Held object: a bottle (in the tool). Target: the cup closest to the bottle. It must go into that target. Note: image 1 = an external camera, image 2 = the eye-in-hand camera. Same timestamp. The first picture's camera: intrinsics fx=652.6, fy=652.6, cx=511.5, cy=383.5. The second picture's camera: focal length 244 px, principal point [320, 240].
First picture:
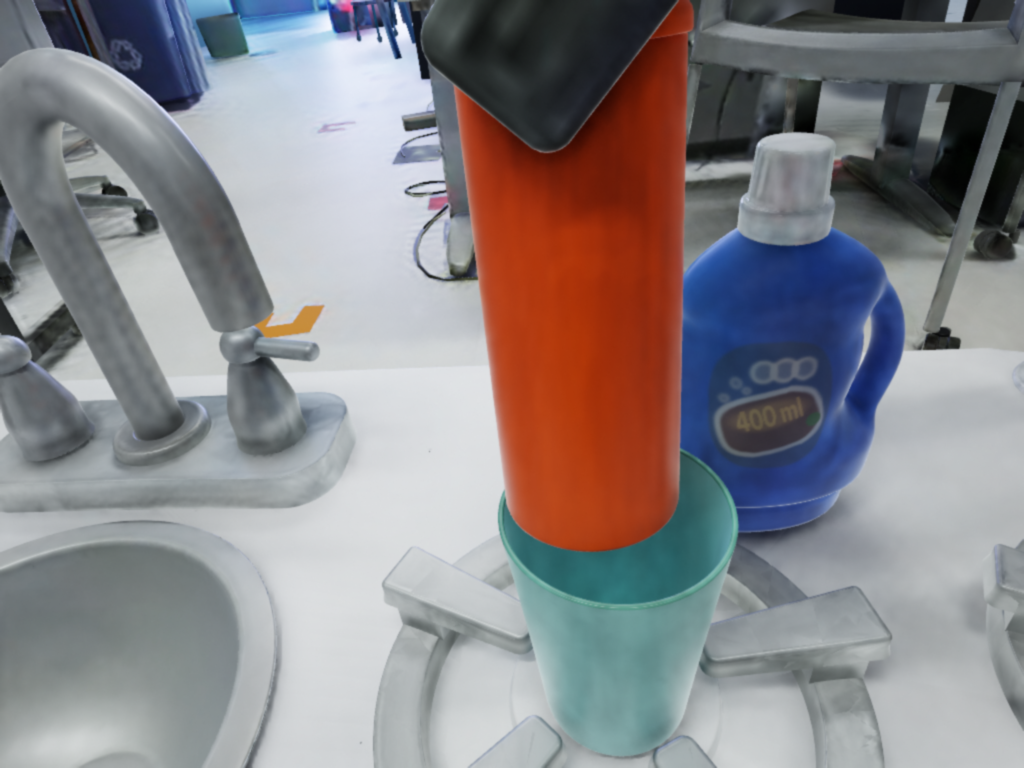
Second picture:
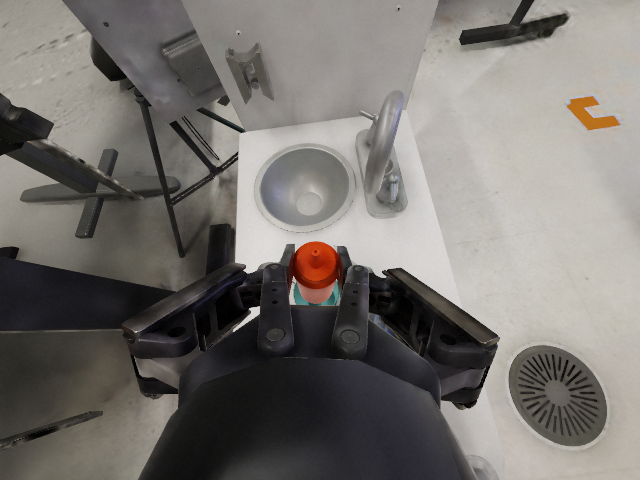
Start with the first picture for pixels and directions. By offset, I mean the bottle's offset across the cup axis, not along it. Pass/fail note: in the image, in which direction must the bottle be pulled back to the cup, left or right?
Right
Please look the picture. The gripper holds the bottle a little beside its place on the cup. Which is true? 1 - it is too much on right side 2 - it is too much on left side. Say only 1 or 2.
2
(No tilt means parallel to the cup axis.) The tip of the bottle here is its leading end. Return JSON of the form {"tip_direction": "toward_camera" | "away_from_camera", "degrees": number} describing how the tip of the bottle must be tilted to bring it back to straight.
{"tip_direction": "away_from_camera", "degrees": 6}
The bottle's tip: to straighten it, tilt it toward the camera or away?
Away, by 6°.
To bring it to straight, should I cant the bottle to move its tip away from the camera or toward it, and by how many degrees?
Tip away from the camera, 6°
